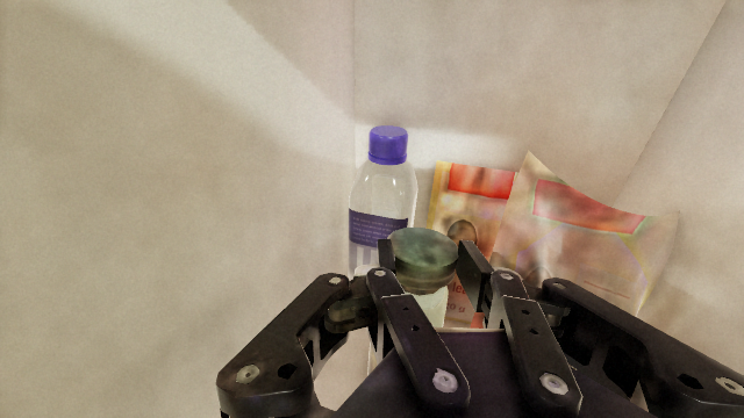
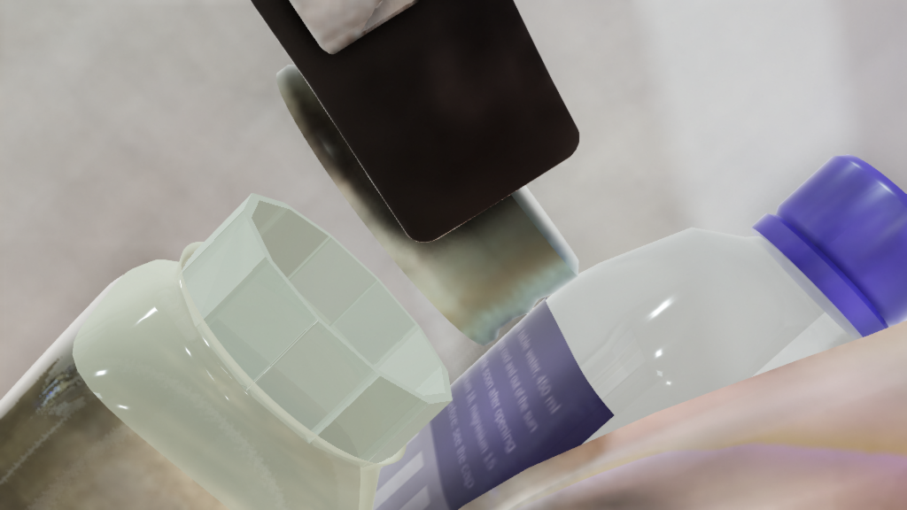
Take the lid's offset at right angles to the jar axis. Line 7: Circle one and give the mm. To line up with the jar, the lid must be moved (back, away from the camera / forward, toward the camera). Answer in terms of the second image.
Back, away from the camera, 1.5 mm

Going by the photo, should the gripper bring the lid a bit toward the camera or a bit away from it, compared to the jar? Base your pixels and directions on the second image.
A bit away from the camera, 1.5 mm.

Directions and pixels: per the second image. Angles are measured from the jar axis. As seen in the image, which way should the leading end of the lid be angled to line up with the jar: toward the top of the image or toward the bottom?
bottom

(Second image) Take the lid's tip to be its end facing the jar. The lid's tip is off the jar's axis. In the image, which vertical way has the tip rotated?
Up

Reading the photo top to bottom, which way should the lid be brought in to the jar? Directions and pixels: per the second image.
Toward the bottom

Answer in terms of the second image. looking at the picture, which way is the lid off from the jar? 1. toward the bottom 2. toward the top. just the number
2
